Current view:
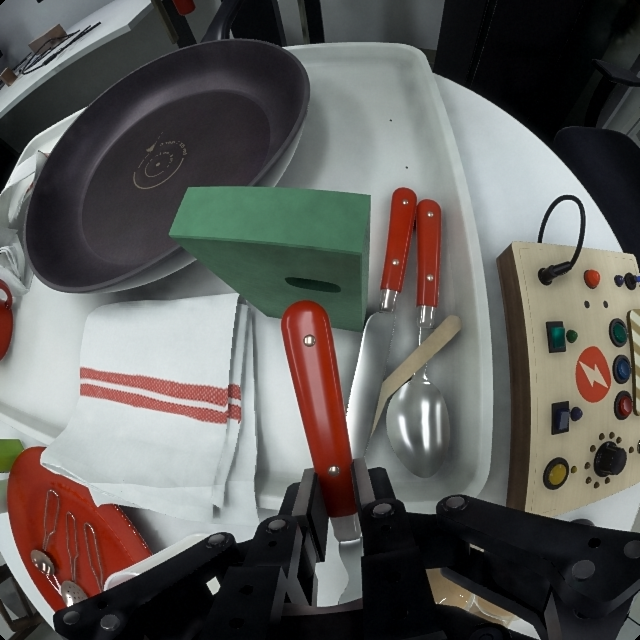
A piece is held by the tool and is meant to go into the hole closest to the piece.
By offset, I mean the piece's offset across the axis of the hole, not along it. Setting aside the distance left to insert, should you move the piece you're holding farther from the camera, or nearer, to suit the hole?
Nearer
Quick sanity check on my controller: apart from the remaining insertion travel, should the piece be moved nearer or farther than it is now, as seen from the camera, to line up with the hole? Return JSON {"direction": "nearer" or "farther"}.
{"direction": "nearer"}
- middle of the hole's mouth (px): [312, 285]
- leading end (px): [300, 301]
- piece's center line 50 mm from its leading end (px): [325, 426]
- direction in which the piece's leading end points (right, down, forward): [-0.20, -0.96, 0.19]
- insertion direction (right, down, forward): [0.20, -0.96, 0.20]
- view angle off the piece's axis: 75 degrees
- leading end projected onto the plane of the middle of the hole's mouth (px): [304, 285]
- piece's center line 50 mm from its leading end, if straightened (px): [274, 426]
